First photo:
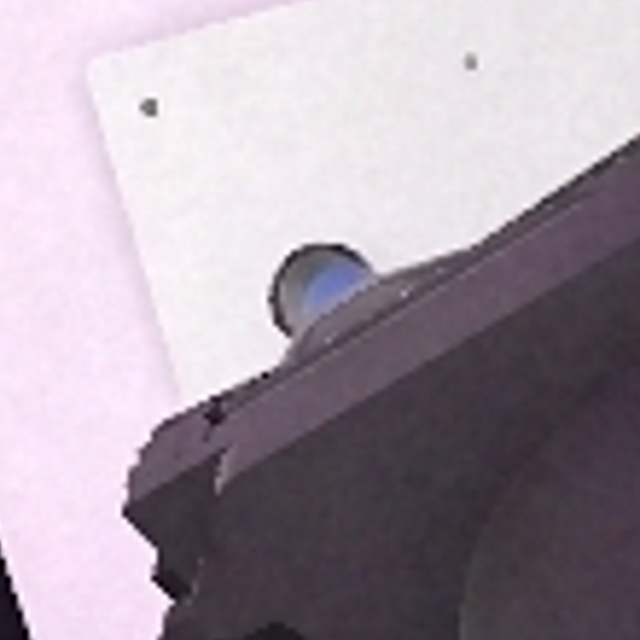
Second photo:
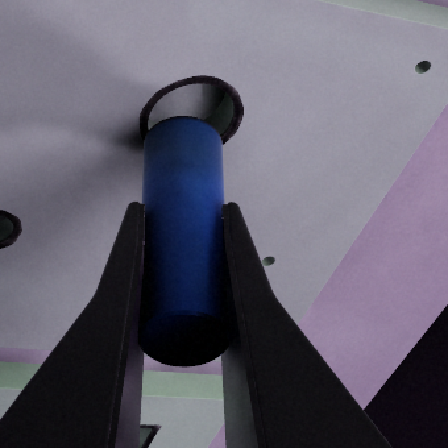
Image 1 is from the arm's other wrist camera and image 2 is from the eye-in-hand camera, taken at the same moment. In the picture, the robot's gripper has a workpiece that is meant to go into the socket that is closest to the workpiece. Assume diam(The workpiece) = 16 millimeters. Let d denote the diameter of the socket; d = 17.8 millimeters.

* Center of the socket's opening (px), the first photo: (323, 297)
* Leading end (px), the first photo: (344, 302)
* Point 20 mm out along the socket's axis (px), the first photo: (324, 312)
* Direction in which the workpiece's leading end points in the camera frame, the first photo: [-0.13, -0.36, 0.93]
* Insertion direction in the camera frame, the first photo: [0.00, -0.20, 0.98]
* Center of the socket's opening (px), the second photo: (191, 118)
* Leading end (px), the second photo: (182, 143)
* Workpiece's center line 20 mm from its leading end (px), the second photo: (183, 215)
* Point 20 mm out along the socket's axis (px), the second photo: (214, 186)
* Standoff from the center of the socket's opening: 3.9 mm
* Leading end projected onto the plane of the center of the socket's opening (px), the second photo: (178, 131)
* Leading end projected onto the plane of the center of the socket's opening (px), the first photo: (343, 299)
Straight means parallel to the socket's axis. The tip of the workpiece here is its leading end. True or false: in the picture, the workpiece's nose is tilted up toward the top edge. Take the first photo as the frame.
True
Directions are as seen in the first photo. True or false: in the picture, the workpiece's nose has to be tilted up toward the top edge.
False
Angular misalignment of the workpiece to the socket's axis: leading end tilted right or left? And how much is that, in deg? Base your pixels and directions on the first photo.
7° left
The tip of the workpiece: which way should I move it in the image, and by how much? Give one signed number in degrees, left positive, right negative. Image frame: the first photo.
-7°
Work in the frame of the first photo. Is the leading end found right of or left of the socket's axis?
Right
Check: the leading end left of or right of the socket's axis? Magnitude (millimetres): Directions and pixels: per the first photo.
4.0 mm right
